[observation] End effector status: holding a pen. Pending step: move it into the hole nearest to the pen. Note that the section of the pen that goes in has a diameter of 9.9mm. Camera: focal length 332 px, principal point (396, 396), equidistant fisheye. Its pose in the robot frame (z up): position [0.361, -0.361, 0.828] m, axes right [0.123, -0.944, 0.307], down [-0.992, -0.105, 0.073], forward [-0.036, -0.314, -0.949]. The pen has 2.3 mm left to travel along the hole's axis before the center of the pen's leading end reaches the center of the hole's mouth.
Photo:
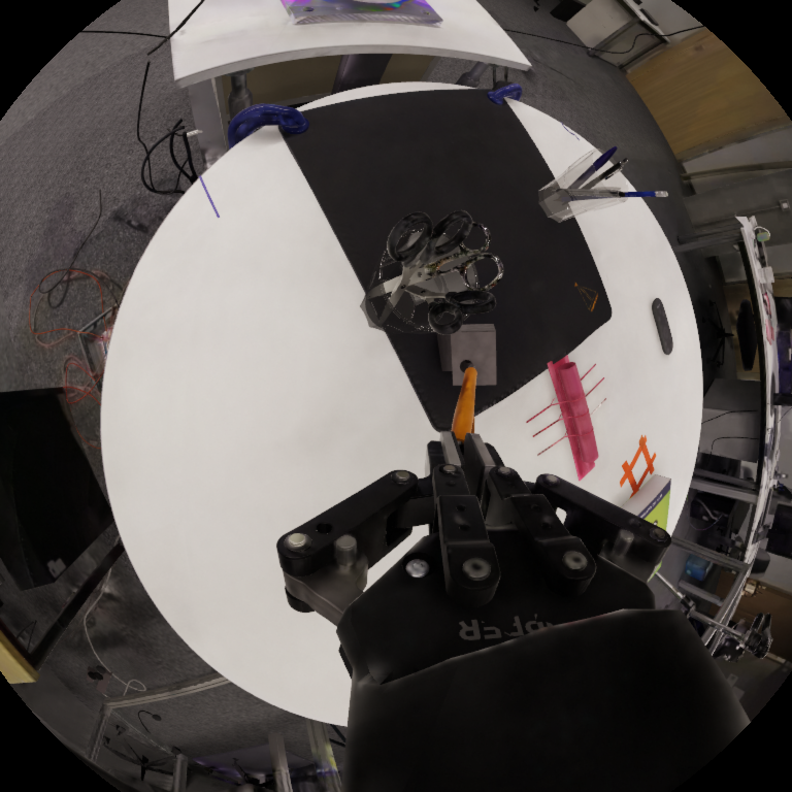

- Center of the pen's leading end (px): (472, 364)
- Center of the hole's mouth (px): (466, 366)
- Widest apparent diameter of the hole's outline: 14 px
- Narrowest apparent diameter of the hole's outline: 13 px
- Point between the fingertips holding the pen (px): (457, 448)
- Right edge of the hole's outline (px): (473, 367)
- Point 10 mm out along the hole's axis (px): (466, 369)
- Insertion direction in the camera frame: [0.25, -0.33, 0.91]
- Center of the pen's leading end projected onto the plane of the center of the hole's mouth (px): (472, 364)
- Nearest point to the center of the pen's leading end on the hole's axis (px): (466, 367)

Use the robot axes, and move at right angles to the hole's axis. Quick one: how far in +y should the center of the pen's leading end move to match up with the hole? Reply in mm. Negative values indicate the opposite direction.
3.5

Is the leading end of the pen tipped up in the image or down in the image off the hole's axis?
Up

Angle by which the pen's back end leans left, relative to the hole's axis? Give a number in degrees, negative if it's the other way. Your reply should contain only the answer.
1

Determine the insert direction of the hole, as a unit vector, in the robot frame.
[0.33, -0.48, -0.81]

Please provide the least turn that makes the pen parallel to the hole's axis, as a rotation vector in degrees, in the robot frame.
[0, 6, -3]

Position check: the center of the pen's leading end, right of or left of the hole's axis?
Right

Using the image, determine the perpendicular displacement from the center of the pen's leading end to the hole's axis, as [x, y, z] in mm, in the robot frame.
[-2.5, 3.5, -3.1]

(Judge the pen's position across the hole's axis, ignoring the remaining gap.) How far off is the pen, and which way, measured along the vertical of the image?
2.5 mm toward the top

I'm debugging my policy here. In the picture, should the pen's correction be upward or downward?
Downward
